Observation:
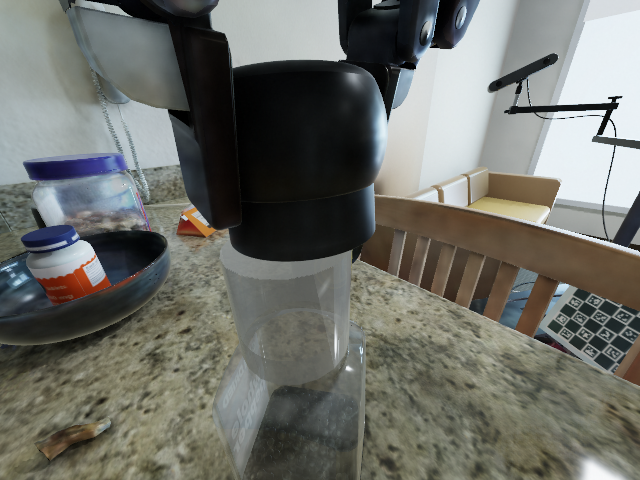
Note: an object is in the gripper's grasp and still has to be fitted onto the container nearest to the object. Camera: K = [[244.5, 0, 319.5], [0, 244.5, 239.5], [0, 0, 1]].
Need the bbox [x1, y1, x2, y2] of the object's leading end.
[231, 209, 374, 262]
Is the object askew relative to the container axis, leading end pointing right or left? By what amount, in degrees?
2 degrees right
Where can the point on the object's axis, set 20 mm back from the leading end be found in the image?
(297, 168)
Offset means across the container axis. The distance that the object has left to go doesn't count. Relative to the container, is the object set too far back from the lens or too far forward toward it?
Too far back from the lens, 4 mm.
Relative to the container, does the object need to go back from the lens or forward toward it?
Forward toward the lens, 4 mm.
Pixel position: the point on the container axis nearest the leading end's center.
(286, 235)
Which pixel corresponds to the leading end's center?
(303, 228)
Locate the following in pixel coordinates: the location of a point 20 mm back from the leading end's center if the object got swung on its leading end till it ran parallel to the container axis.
(299, 168)
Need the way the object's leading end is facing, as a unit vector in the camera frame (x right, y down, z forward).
[0.07, 0.92, 0.39]
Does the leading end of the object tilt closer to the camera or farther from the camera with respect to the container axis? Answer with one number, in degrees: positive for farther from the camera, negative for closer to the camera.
-3
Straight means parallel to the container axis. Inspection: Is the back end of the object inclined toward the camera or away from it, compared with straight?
The back end is inclined 3° away from the camera.
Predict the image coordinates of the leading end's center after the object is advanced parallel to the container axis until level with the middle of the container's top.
(304, 236)
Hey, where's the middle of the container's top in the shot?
(287, 243)
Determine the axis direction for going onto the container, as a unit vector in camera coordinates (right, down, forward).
[0.03, 0.90, 0.43]
